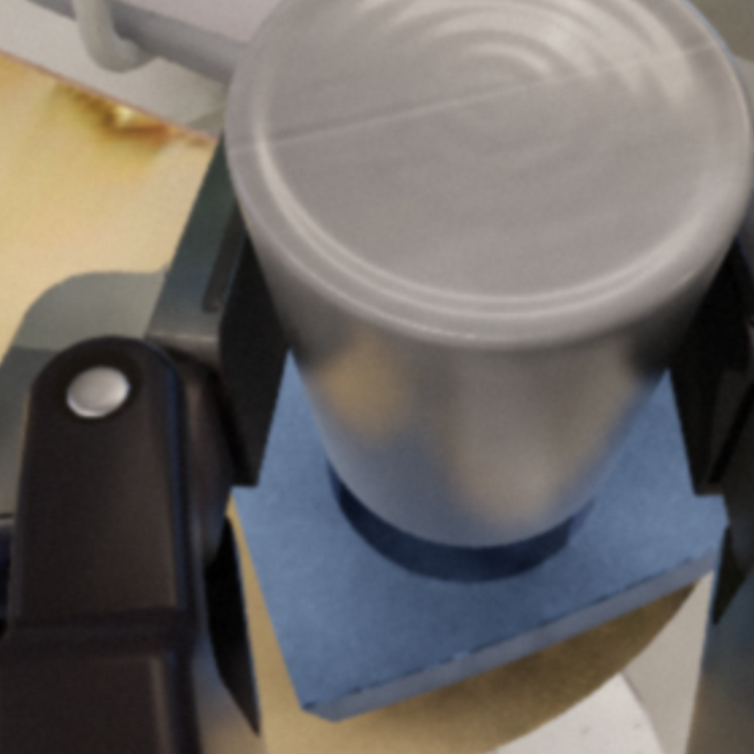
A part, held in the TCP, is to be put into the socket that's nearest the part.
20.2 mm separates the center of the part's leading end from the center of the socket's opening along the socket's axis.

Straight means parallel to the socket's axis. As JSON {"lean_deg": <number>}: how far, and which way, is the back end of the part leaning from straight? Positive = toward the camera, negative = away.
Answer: {"lean_deg": 2}

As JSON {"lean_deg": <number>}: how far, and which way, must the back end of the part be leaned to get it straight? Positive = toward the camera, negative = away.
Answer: {"lean_deg": -2}

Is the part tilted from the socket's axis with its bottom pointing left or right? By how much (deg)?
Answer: 1 degree right

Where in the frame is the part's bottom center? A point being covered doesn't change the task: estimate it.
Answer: (472, 394)

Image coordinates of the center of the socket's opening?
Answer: (464, 445)

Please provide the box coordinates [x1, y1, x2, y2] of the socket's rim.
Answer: [325, 322, 604, 581]

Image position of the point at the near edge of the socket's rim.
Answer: (444, 581)

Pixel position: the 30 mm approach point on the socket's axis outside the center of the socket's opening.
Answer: (476, 365)

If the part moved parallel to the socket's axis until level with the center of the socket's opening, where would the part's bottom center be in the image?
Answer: (464, 444)
